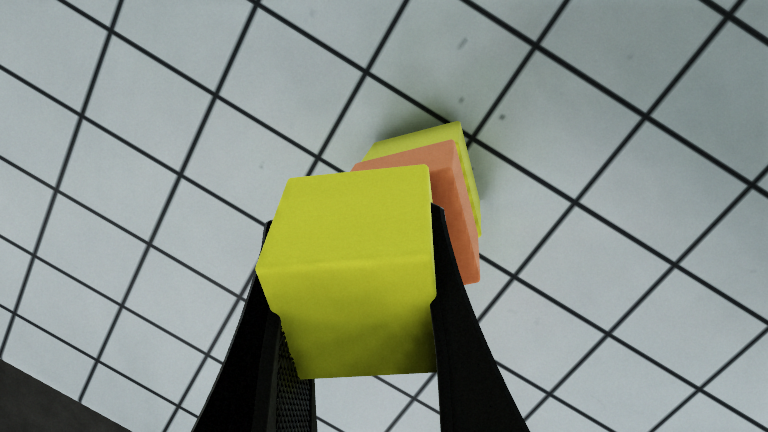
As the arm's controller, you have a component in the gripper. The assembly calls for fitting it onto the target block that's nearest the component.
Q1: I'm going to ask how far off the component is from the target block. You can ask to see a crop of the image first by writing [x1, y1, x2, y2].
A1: [200, 60, 570, 430]
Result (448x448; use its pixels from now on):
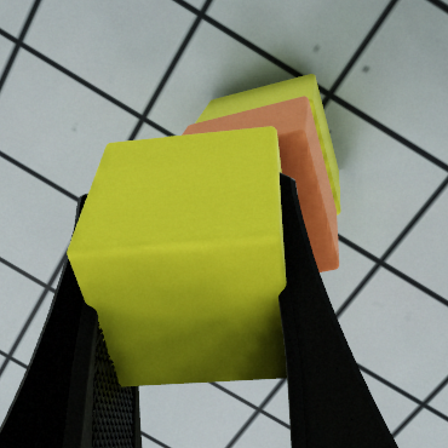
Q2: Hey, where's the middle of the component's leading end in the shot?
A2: (203, 202)
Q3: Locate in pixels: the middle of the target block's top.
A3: (250, 218)
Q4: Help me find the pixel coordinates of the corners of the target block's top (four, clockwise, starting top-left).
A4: (157, 164), (304, 129), (341, 271), (202, 296)
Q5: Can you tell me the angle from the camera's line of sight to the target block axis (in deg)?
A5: 25 degrees
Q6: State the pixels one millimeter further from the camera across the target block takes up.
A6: 4.0
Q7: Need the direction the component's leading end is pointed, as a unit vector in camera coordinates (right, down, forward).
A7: [0.05, -0.59, 0.81]
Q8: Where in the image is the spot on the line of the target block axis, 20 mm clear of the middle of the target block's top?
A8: (239, 259)
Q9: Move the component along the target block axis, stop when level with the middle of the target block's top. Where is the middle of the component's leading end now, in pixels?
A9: (208, 190)
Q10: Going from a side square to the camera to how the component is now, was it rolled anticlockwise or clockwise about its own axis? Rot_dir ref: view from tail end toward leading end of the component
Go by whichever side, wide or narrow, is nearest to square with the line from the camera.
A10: Anticlockwise
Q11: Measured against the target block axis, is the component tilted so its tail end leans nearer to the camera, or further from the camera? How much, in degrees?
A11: Further, 12 degrees
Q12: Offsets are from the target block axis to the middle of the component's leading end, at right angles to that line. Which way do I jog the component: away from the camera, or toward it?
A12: away
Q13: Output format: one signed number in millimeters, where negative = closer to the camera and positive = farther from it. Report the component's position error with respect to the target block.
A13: -3
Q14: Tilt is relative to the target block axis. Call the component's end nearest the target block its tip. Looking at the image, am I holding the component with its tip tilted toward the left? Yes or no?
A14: Yes
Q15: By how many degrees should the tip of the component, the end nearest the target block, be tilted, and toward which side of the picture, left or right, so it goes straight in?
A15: 9° to the right
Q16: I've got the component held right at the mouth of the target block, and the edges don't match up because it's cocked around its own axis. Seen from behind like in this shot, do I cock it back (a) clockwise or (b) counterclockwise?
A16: b
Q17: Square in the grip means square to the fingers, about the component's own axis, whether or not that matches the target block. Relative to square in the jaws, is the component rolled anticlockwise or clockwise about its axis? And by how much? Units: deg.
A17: Clockwise, 1 degree
